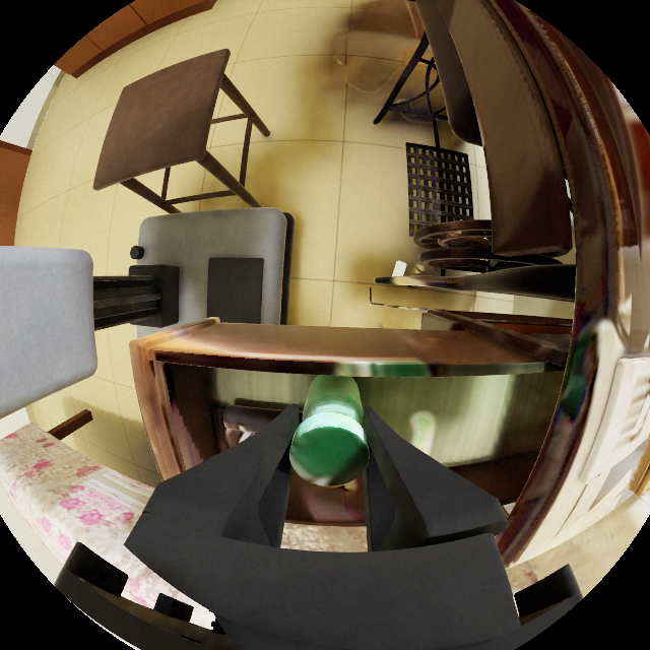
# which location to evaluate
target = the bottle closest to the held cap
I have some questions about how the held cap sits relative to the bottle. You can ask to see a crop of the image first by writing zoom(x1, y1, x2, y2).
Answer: zoom(270, 380, 390, 500)
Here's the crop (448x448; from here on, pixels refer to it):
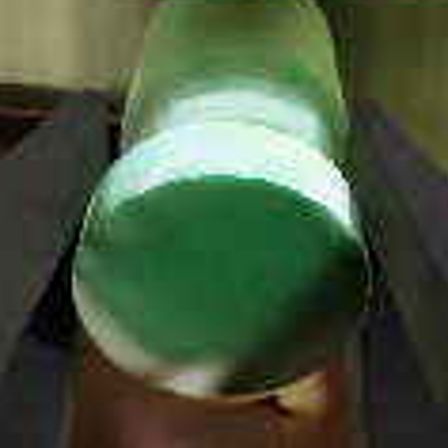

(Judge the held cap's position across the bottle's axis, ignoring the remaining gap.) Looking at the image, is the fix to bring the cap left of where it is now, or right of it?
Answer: The fix is to bring it right.

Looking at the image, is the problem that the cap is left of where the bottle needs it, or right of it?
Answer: It's left of it.

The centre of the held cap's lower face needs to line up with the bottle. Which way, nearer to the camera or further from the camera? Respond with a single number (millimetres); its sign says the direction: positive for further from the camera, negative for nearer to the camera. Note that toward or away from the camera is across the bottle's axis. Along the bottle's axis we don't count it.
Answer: 2

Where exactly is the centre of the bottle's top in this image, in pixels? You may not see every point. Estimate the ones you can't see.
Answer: [233, 205]

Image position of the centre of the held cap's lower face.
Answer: [223, 236]

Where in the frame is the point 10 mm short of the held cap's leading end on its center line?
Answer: [221, 292]

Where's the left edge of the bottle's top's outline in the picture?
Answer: [125, 200]

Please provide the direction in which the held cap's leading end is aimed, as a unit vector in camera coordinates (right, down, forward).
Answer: [0.03, -0.15, 0.99]

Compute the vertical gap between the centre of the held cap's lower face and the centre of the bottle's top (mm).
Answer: 9 mm

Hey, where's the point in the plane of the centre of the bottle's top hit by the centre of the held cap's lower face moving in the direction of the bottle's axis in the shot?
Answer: [225, 191]

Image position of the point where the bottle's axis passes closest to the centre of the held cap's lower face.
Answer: [231, 252]
